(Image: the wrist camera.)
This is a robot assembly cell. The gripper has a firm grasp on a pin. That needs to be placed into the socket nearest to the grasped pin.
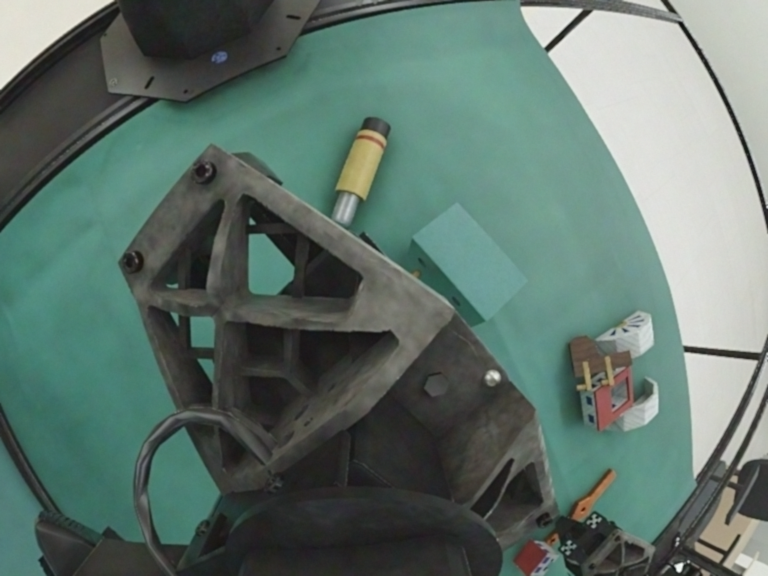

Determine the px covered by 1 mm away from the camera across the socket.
0.5
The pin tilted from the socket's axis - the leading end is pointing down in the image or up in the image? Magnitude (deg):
up, 6°
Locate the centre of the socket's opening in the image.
(422, 262)
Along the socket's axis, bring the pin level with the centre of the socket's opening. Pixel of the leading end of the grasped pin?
(425, 266)
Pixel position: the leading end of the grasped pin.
(419, 271)
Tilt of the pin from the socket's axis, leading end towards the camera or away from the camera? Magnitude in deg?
away, 15°
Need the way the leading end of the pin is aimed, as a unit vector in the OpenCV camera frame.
[0.64, -0.64, 0.42]
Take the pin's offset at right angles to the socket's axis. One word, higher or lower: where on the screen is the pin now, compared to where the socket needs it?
lower
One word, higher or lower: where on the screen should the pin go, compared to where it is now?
higher
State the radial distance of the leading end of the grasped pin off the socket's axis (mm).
3 mm
